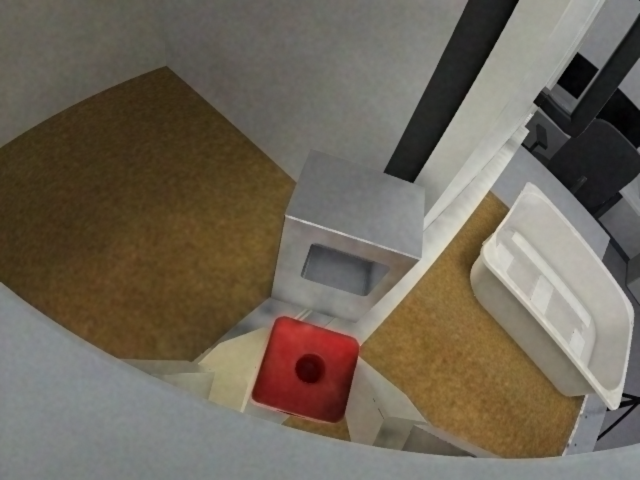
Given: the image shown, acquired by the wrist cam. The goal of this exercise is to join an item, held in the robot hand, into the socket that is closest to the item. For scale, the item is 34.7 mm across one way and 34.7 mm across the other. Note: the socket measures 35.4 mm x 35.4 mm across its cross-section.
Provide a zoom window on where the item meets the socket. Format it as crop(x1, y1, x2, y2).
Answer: crop(190, 130, 480, 420)
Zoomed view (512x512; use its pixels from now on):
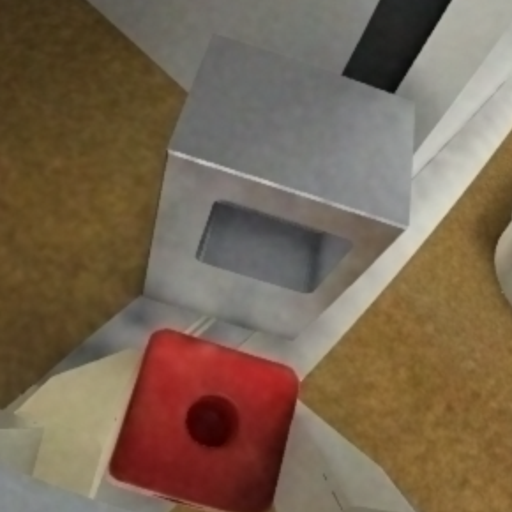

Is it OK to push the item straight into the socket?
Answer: No. Twist the item 2 degrees counterclockwise, as seen from its tail end. Move the item 6.1 mm right and 3.7 mm towards the camera. Then slide it straight in.

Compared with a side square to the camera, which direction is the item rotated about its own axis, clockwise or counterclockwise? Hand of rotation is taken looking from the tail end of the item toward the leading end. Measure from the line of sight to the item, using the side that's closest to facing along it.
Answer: Clockwise

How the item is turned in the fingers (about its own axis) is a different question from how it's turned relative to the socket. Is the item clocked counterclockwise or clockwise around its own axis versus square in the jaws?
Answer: Clockwise
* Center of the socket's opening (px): (268,252)
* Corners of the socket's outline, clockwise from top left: (215,197), (357,241), (310,295), (193,260)
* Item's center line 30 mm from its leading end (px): (182,482)
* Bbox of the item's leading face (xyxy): [142, 320, 305, 396]
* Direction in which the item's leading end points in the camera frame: [0.24, -0.80, 0.55]
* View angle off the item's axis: 73 degrees
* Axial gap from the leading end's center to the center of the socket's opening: 31.5 mm
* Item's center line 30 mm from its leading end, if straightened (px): (183,482)
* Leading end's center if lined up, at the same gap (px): (241,365)
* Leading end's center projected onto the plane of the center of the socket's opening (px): (244,253)
